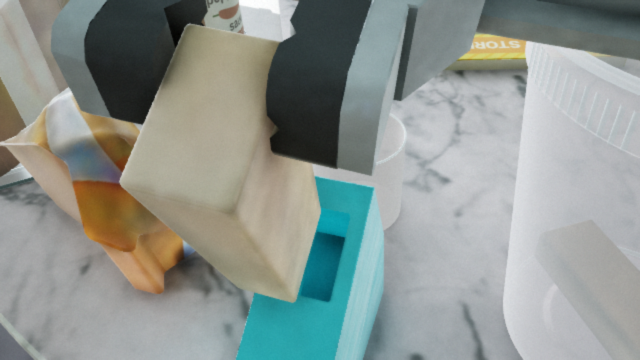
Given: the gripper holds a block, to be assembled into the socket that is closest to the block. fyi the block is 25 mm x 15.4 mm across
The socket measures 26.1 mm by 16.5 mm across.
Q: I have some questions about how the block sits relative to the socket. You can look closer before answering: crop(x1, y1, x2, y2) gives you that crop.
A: crop(30, 0, 390, 360)
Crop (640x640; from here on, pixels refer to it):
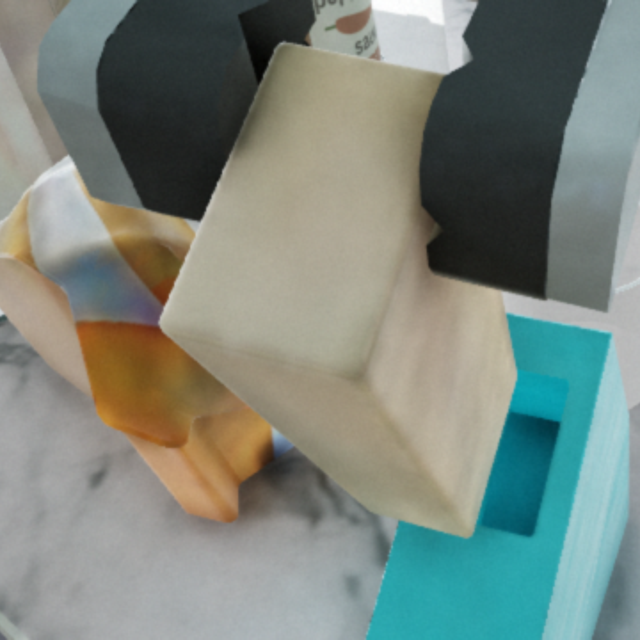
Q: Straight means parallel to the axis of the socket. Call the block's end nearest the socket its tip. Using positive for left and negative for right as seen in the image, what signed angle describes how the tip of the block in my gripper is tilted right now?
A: 6°
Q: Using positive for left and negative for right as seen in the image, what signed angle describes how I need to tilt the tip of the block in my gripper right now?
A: -6°
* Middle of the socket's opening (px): [503, 446]
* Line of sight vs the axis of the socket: 15°
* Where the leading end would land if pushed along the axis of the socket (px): [470, 464]
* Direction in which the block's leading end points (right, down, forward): [0.06, 0.36, 0.93]
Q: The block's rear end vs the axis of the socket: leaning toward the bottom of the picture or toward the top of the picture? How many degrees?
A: Up, 2°
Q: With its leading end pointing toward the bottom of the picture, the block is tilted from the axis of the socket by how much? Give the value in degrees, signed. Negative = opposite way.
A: +2
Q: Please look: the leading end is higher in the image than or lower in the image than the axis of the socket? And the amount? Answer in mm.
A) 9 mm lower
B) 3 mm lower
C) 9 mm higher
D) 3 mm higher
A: B
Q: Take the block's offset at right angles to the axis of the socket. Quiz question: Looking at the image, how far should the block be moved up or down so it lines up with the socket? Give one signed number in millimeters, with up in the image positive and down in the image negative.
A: +3 mm
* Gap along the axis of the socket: 18 mm
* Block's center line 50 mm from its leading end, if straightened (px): [326, 331]
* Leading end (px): [444, 441]
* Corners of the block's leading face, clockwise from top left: [419, 349], [519, 373], [471, 540], [367, 512]
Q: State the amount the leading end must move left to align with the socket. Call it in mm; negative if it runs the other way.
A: -5
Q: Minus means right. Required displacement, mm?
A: -5 mm
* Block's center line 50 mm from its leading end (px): [378, 314]
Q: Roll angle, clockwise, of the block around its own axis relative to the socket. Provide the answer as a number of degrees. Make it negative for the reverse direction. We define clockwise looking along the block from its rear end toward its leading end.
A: +1
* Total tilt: 6°
